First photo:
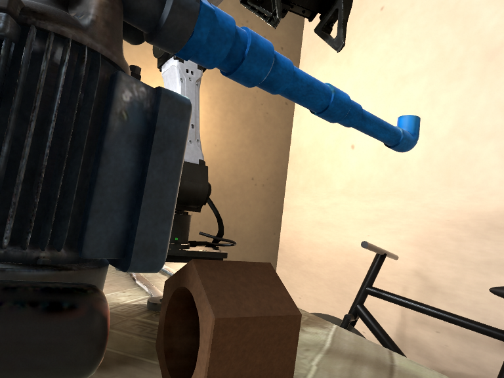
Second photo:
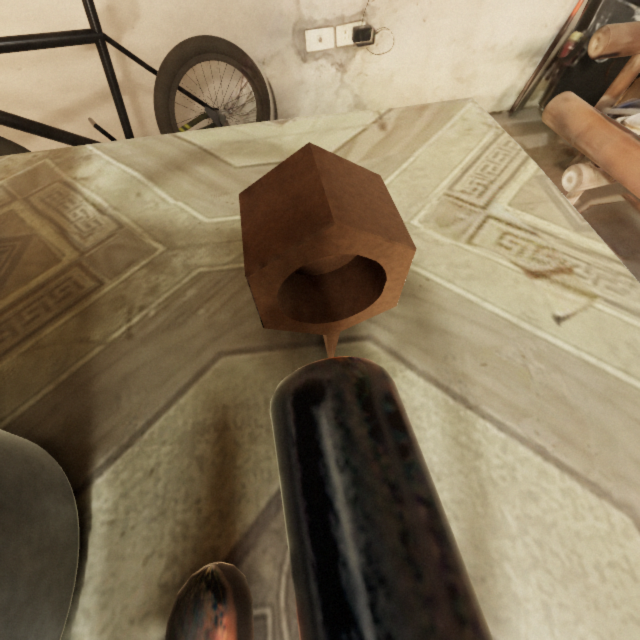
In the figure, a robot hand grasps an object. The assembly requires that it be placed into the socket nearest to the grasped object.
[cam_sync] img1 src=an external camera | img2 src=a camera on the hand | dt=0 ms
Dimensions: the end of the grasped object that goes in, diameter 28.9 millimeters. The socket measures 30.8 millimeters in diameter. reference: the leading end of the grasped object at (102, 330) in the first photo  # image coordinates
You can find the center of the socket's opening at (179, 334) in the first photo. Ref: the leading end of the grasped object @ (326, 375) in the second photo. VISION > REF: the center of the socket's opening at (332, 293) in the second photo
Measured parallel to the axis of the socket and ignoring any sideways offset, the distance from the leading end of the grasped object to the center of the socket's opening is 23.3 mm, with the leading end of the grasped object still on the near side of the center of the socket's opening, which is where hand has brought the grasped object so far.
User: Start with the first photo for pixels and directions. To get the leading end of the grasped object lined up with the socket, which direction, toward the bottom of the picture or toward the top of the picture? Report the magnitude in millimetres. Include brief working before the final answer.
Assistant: Leading end at (102, 330), socket at (179, 334)
Gap along the axis ≈ 23.3 mm
Pushed straight in, it lands at (173, 327)
Its miss has a component of 7.6 px toward the top of the picture
Scale that way ≈ 3.17 px/mm
Offset = 7.6 / 3.17 = 2.4 mm
=> 2.4 mm down
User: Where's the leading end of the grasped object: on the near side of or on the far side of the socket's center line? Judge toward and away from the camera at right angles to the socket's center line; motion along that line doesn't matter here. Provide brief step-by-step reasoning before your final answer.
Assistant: The first photo: leading end at (102, 330), socket at (179, 334)
The second photo: leading end at (326, 375), socket at (332, 293)
Let g be the gap along the axis, d the offset away from the first photo's camera, and s the offset downward in the first photo
s ≈ -2.4 mm
In the first photo it looks 23.8 mm out along the axis: 0.93 g + 0.37 d = 23.8
In the second photo it looks -6.2 mm across the axis (right is positive): -0.98 d + 0.19 s = -6.2
Solving: g = 23.3 mm, d = 5.9 mm
=> Far side
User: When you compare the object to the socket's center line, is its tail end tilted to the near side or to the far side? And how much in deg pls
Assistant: 2° to the near side
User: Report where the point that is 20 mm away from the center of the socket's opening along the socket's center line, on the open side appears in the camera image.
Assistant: (117, 338)
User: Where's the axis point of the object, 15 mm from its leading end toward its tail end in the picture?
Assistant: (49, 332)
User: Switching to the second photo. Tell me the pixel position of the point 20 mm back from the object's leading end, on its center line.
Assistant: (348, 465)
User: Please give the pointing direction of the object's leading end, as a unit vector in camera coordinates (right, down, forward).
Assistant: [-0.20, -0.81, 0.55]
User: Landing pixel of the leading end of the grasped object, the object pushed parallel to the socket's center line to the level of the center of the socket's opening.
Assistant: (310, 297)
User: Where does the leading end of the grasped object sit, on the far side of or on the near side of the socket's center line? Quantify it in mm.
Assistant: 1.0 mm to the near side
